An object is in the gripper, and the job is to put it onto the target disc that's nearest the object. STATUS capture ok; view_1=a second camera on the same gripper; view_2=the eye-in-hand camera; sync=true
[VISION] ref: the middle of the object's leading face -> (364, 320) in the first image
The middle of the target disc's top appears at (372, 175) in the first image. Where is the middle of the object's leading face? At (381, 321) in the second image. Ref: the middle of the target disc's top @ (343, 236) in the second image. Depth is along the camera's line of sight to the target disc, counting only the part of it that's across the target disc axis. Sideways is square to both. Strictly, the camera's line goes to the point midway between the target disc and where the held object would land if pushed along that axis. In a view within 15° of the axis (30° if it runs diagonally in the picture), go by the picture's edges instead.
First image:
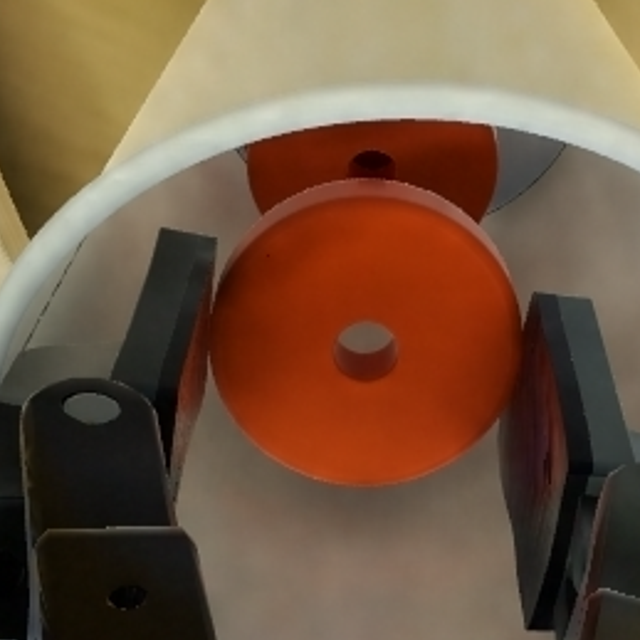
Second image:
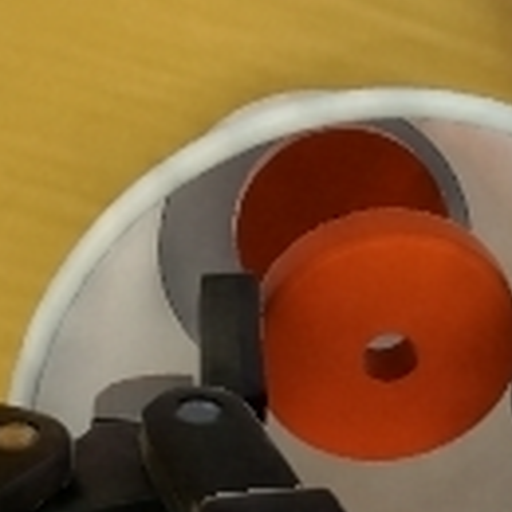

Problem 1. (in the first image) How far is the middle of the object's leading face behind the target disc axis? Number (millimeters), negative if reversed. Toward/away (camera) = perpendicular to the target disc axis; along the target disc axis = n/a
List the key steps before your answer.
The first image: leading end at (364, 320), target disc at (372, 175)
The second image: leading end at (381, 321), target disc at (343, 236)
Let g be the gap along the axis, d the offset away from the first image's camera, and s the offset to the right in the first image
s ≈ -0.8 mm
In the first image it looks 17.8 mm out along the axis: 0.49 g + 0.87 d = 17.8
In the second image it looks 13.4 mm out along the axis: 0.28 g - 0.93 d - 0.25 s = 13.4
Solving: g = 40.1 mm, d = -2.1 mm
Answer: -2.1
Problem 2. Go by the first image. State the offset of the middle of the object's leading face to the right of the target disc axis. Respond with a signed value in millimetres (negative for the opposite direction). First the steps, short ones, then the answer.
Leading end at (364, 320), target disc at (372, 175)
Gap along the axis ≈ 40.2 mm
Pushed straight on, it lands at (367, 163)
Its miss has a component of 5.4 px to the left
Scale that way ≈ 6.79 px/mm
Offset = 5.4 / 6.79 = 0.8 mm
Answer: -0.8
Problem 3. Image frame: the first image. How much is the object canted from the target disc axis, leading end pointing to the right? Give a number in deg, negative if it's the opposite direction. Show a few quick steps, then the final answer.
Leading end at (364, 320)
10 mm back along its center line: (365, 353)
If it were straight, that would be at (363, 368)
The difference has a component of 2.0 px to the right
At about 8.45 px/mm, that's 2.0 / 8.45 = 0.2 mm
Its back end leans asin(0.2 / 10) = 1° that way, so its leading end points to the left
Answer: -1
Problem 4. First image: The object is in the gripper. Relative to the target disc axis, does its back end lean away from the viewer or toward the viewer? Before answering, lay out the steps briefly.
If it were straight, the object would be seen about 35° from end-on
It's seen about 23° from end-on
Its back end leans 35 - 23 = 12° toward the viewer, so its leading end points away from the viewer
Answer: toward
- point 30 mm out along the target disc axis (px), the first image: (371, 288)
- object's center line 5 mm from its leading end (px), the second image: (385, 339)
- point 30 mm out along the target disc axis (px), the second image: (365, 287)
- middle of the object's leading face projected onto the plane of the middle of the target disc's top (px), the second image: (349, 246)
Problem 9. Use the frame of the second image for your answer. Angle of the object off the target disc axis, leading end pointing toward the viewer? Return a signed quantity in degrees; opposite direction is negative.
11
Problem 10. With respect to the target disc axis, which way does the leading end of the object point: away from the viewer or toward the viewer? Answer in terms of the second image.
toward
